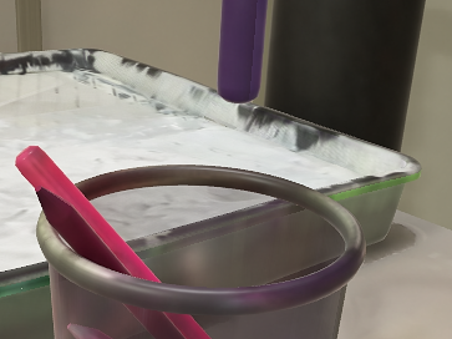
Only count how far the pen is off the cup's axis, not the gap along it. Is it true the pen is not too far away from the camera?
Yes

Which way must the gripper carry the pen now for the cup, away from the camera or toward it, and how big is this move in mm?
Away from the camera, 4 mm.

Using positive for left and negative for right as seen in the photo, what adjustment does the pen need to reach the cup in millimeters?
+7 mm
